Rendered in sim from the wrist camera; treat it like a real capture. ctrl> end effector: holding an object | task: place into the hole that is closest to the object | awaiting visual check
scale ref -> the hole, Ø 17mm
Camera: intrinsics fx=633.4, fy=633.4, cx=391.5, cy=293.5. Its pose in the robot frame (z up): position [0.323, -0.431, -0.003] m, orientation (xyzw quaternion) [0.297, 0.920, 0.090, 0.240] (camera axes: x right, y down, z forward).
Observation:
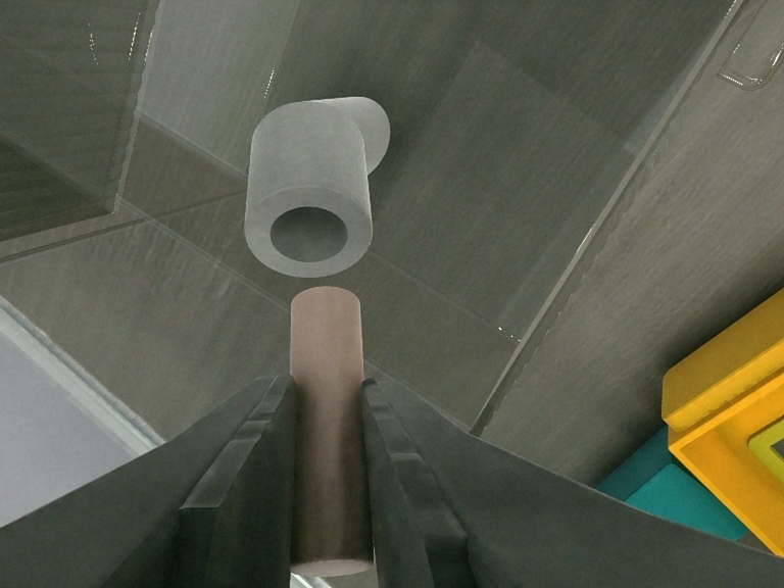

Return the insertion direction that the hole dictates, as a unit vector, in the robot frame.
[0.00, -0.65, -0.76]
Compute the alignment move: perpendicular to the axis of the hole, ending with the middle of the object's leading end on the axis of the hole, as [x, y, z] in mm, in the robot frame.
[9.8, 3.5, -3.0]
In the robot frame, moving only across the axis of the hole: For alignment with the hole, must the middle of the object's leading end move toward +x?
yes
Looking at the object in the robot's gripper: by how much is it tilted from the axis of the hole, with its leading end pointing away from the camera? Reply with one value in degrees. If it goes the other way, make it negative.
-6
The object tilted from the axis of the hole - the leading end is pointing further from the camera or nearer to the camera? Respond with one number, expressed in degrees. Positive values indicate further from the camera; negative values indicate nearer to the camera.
-6
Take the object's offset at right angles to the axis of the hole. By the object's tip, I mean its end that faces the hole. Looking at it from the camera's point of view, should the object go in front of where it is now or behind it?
behind
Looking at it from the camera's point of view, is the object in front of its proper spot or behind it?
front
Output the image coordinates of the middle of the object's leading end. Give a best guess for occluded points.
(325, 305)
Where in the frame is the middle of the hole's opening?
(309, 235)
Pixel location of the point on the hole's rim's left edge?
(269, 236)
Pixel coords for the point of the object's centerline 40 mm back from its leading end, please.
(330, 538)
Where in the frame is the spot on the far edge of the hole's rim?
(310, 262)
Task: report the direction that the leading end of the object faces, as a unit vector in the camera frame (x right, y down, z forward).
[-0.07, -0.83, 0.56]
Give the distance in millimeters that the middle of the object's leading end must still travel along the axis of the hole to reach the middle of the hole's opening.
28.6 mm
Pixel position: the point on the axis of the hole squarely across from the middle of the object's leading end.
(310, 340)
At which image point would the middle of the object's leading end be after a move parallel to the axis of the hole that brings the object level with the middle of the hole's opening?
(322, 199)
